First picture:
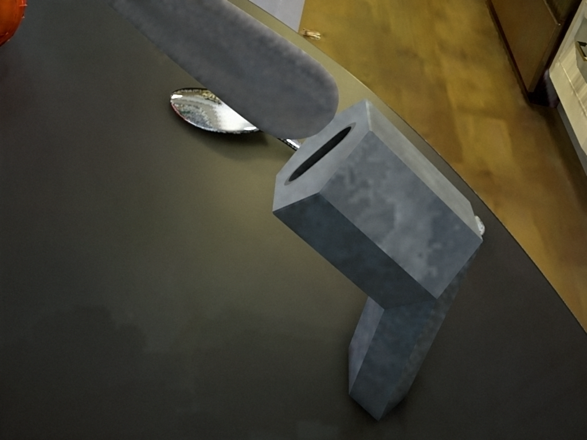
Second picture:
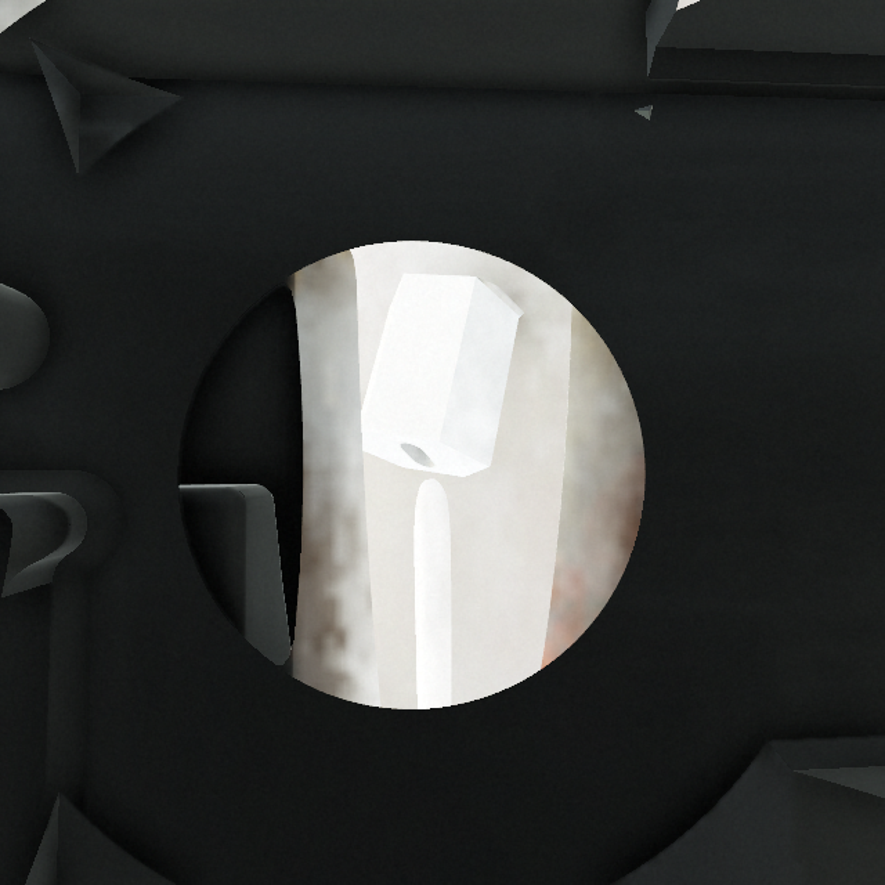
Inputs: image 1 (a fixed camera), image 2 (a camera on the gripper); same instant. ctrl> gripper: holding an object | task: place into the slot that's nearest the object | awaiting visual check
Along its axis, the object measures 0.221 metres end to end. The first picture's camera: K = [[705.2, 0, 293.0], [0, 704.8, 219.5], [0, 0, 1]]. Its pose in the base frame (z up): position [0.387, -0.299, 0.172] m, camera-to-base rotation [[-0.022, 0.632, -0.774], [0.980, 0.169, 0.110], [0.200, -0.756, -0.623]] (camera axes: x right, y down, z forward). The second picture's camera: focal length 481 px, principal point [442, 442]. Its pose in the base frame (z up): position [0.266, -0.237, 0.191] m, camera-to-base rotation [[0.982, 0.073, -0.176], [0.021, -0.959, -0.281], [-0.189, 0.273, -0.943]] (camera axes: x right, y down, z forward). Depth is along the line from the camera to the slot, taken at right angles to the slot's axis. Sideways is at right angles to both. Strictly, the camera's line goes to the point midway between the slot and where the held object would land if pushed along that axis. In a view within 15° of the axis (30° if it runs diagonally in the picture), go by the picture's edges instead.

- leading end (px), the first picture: [326, 124]
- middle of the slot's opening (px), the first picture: [319, 154]
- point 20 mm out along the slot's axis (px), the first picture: [262, 101]
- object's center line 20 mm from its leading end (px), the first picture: [261, 77]
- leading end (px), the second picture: [433, 480]
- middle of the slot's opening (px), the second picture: [418, 456]
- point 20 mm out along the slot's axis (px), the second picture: [400, 532]
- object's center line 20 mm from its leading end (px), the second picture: [433, 568]
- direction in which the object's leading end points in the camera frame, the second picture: [-0.02, -0.96, 0.27]
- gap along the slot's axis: 7.5 mm
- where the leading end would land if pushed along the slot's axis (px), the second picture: [439, 449]
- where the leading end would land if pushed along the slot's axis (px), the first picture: [348, 145]
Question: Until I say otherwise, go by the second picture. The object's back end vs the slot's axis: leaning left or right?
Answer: right
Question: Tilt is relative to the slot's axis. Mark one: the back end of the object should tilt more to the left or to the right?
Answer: left
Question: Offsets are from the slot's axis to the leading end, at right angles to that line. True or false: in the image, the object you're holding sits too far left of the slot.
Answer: False
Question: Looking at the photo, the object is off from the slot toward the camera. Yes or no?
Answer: Yes
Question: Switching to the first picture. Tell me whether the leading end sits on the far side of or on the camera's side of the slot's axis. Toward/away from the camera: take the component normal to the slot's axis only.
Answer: camera's side
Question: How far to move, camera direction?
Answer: 10.7 mm away from the camera.
